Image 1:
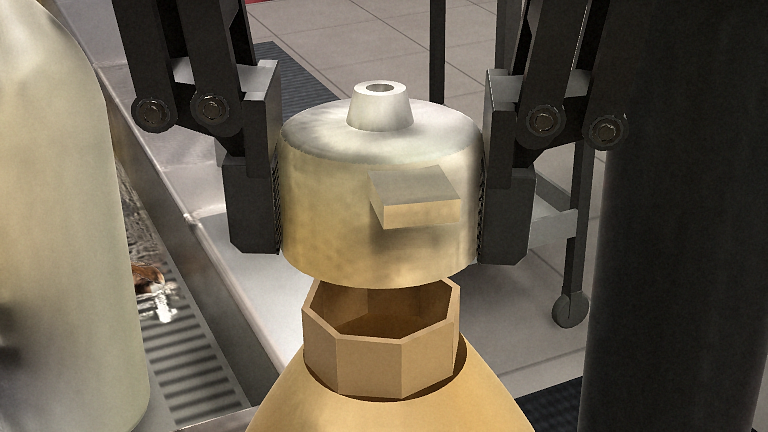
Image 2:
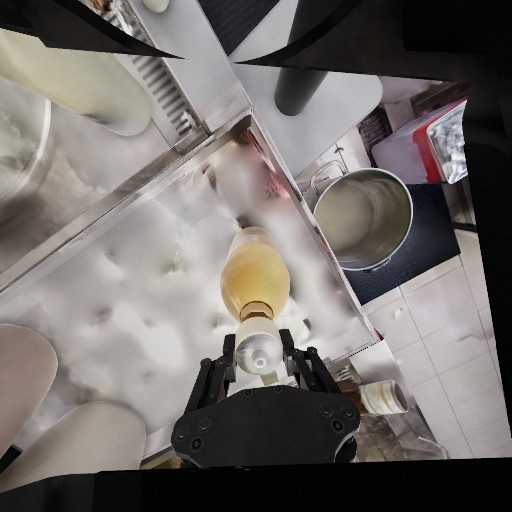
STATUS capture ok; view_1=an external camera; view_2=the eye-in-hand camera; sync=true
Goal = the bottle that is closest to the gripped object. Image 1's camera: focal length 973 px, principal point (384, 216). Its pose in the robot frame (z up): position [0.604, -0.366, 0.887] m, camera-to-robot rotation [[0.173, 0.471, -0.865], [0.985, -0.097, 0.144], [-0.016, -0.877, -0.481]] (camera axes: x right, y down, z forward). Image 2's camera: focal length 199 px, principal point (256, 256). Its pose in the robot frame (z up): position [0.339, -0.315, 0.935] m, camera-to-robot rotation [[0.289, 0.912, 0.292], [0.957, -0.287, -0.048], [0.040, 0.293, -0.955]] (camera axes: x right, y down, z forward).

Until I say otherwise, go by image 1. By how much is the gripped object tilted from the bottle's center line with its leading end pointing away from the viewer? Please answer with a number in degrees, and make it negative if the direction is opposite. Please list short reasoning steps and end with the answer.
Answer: If it were straight, the gripped object would be seen about 59° from end-on
It's seen about 64° from end-on
Its back end leans 64 - 59 = 5° away from the viewer, so its leading end points toward the viewer
So: -5
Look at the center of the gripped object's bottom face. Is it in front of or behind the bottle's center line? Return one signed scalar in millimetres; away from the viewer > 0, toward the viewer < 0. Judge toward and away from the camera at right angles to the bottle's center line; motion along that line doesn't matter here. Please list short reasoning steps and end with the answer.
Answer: Image 1: leading end at (380, 246), bottle at (382, 297)
Image 2: leading end at (257, 335), bottle at (256, 324)
Let g be the gap along the axis, d the offset away from image 1's camera, and s the offset to the right in image 1
s ≈ -0.1 mm
In image 1 it looks 9.4 mm out along the axis: 0.83 g + 0.55 d = 9.4
In image 2 it looks 8.9 mm out along the axis: 0.59 g - 0.81 d - 0.06 s = 8.9
Solving: g = 12.5 mm, d = -1.8 mm
So: -1.8
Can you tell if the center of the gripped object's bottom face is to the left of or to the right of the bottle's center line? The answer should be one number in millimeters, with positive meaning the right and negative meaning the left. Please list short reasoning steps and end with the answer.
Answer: Leading end at (380, 246), bottle at (382, 297)
Gap along the axis ≈ 12.5 mm
Pushed straight on, it lands at (381, 302)
Its miss has a component of 0.8 px to the left
Scale that way ≈ 5.16 px/mm
Offset = 0.8 / 5.16 = 0.2 mm
So: -0.2
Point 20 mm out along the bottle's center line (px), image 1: (380, 206)
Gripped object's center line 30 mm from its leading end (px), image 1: (379, 91)
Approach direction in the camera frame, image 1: [0.02, 0.88, 0.48]
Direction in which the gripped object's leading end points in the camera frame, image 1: [0.00, 0.91, 0.40]
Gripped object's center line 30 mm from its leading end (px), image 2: (259, 361)
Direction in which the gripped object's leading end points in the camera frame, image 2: [-0.04, -0.21, 0.98]
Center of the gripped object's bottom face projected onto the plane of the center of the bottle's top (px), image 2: (256, 326)
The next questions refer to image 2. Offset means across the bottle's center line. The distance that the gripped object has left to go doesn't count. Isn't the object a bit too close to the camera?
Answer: No
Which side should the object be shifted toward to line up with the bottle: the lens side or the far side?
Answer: the lens side
